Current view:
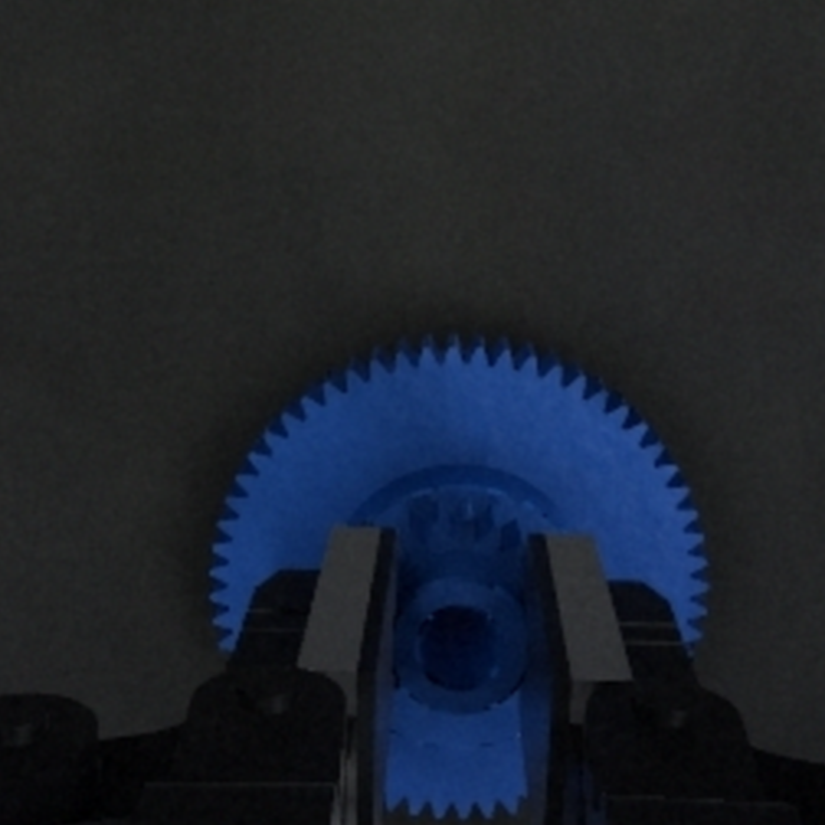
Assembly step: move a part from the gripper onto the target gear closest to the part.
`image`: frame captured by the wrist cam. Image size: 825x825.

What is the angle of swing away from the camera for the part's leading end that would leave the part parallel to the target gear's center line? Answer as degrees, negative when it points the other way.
-1
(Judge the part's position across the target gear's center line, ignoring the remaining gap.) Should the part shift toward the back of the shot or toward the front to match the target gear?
Toward the back
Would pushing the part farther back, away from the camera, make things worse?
No
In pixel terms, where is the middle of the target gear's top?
[459, 621]
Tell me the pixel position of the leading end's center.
[457, 588]
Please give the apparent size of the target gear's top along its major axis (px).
280 px
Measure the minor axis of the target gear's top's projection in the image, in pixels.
263 px
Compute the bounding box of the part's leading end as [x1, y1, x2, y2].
[363, 497, 550, 677]
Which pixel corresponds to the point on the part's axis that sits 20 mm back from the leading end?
[460, 647]
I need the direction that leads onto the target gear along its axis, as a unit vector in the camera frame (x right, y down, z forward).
[0.01, -0.25, 0.97]
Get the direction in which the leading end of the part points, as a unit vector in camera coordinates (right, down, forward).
[0.00, -0.23, 0.97]
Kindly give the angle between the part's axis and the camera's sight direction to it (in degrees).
17°
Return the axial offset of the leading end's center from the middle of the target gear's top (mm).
1 mm
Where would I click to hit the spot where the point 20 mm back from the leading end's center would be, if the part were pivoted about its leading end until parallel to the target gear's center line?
[458, 652]
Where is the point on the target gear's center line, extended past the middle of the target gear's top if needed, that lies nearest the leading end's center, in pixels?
[459, 625]
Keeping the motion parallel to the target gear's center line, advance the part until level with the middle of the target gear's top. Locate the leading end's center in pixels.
[456, 584]
